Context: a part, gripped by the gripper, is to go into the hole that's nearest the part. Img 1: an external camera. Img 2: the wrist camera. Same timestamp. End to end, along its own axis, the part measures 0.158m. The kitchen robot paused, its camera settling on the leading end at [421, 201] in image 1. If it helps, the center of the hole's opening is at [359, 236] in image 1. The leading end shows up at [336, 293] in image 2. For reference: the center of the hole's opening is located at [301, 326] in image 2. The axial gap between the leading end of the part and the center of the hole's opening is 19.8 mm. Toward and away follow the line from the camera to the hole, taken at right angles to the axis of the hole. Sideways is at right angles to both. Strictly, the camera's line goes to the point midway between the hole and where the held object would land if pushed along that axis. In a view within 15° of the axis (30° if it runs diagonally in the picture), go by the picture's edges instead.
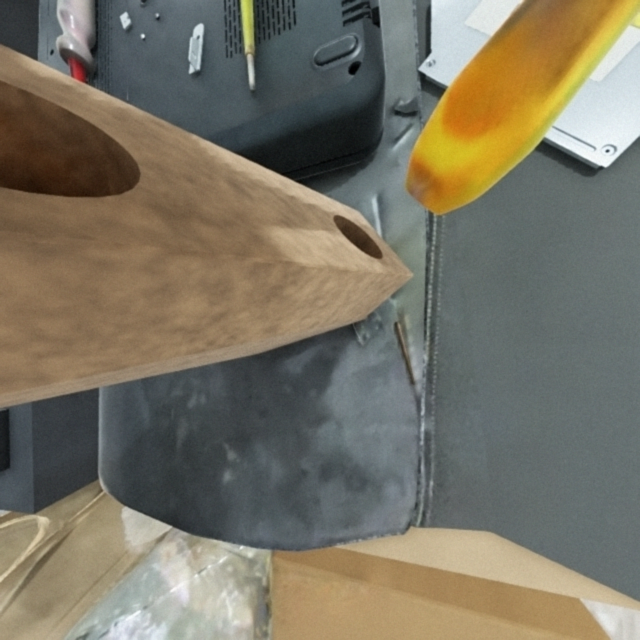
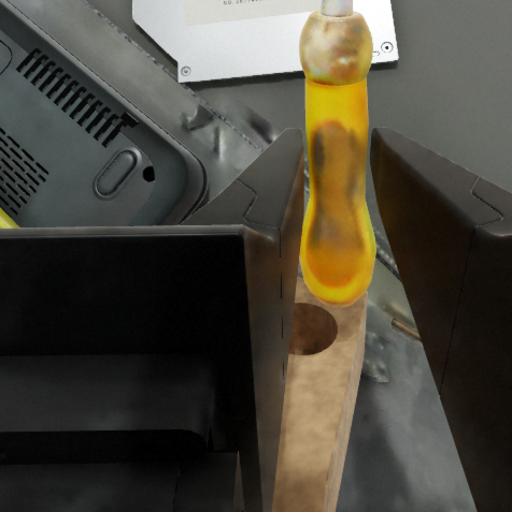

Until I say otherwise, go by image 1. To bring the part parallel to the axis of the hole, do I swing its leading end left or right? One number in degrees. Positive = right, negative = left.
-3
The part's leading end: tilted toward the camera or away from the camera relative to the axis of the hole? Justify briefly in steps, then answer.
Leading end at [421, 201]
20 mm back along its center line: [502, 104]
If it were straight, that would be at [503, 110]
The difference has a component of 4.5 px toward the camera
At about 2.34 px/mm, that's 4.5 / 2.34 = 1.9 mm
Its rear end leans asin(1.9 / 20) = 5° that way, so its leading end points away from the camera
=> away
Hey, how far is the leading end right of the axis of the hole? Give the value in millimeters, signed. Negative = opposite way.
7.7
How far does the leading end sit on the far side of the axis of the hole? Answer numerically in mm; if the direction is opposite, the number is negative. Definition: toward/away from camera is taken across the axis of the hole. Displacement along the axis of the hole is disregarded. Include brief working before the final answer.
Image 1: leading end at [421, 201], hole at [359, 236]
Image 2: leading end at [336, 293], hole at [301, 326]
Let g be the gap along the axis, d the offset away from image 1's camera, and s the offset to the right in image 1
s ≈ 7.7 mm
In image 1 it looks 16.4 mm out along the axis: 0.97 g + 0.25 d - 0.01 s = 16.4
In image 2 it looks 9.1 mm out along the axis: 0.74 g + 0.65 d + 0.17 s = 9.1
Solving: g = 19.7 mm, d = -10.4 mm
=> -10.4
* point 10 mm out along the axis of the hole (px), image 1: [378, 211]
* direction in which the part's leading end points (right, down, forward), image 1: [-0.46, 0.55, 0.69]
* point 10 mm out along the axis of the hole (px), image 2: [302, 300]
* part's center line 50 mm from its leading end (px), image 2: [339, 138]
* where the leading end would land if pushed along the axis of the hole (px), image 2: [334, 347]
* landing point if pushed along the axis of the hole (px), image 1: [370, 258]
